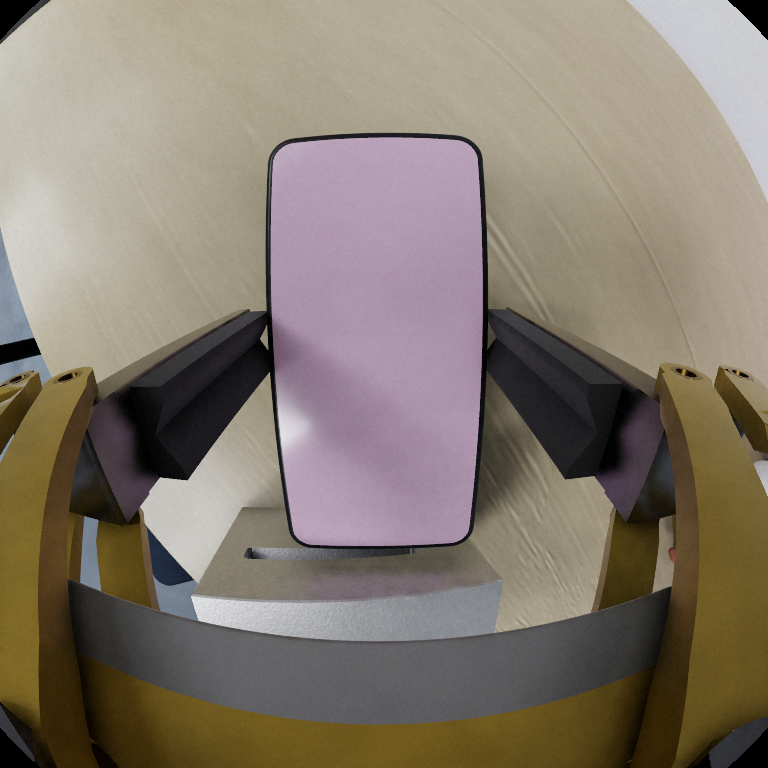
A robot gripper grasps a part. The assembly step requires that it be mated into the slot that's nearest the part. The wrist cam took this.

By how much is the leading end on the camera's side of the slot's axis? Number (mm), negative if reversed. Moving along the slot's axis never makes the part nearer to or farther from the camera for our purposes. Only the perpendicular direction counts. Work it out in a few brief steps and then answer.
Leading end at (381, 545), slot at (330, 553)
Gap along the axis ≈ 7.3 mm
Pushed straight in, it lands at (381, 560)
Its miss has a component of 8.2 px nearer to the camera
Scale that way ≈ 1.18 px/mm
Offset = 8.2 / 1.18 = 6.9 mm
=> +6.9

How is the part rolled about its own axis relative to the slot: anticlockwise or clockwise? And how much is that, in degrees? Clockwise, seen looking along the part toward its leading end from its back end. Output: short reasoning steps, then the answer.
Across its leading end, its midline runs from (302, 543) to (461, 541)
Matched to the slot, that would run from (300, 550) to (458, 535)
So it's rolled about 8° clockwise
=> 8 degrees clockwise

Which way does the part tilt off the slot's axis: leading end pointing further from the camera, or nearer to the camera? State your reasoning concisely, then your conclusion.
If it were straight, the part would be seen about 60° from end-on
It's seen about 52° from end-on
Its back end leans 60 - 52 = 8° nearer to the camera, so its leading end points further from the camera
=> further

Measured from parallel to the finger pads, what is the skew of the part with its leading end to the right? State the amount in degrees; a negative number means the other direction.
0
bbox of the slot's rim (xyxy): [244, 543, 417, 559]
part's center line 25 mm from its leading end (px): (380, 493)
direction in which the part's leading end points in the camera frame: [0.01, 0.98, 0.21]
